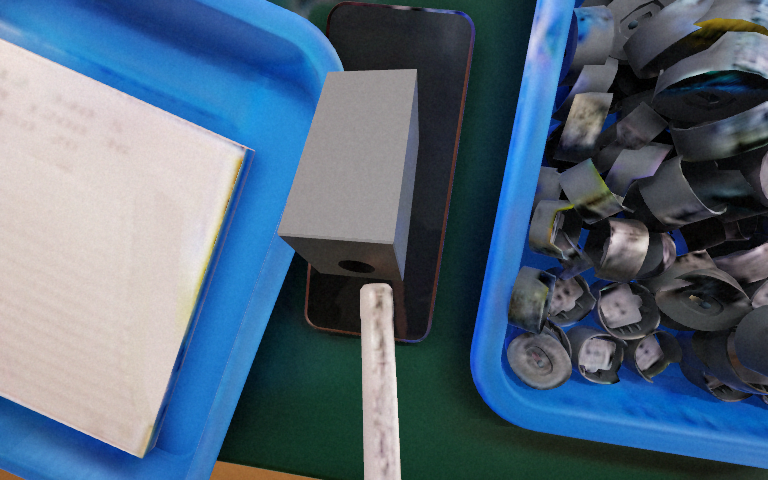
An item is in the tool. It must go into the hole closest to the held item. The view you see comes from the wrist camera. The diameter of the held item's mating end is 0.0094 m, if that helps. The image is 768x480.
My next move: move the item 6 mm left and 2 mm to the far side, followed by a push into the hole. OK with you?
No. Tilt the item's back end 11° left and 6° to the near side, pivoting on its leading end. Then make that move, and guide it straight in.
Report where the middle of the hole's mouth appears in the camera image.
x=356, y=266
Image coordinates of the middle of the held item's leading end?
x=375, y=284
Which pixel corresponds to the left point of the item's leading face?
x=359, y=285
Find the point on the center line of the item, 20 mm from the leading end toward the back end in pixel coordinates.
x=378, y=361
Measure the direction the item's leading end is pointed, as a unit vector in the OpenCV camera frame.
[-0.04, -0.96, 0.27]
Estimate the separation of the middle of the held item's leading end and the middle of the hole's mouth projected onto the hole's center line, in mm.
5
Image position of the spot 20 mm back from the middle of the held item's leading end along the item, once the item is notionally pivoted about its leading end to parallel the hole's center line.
x=364, y=361
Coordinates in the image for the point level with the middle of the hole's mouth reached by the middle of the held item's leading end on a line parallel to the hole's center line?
x=378, y=268
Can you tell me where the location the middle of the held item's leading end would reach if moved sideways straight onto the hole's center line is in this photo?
x=353, y=282
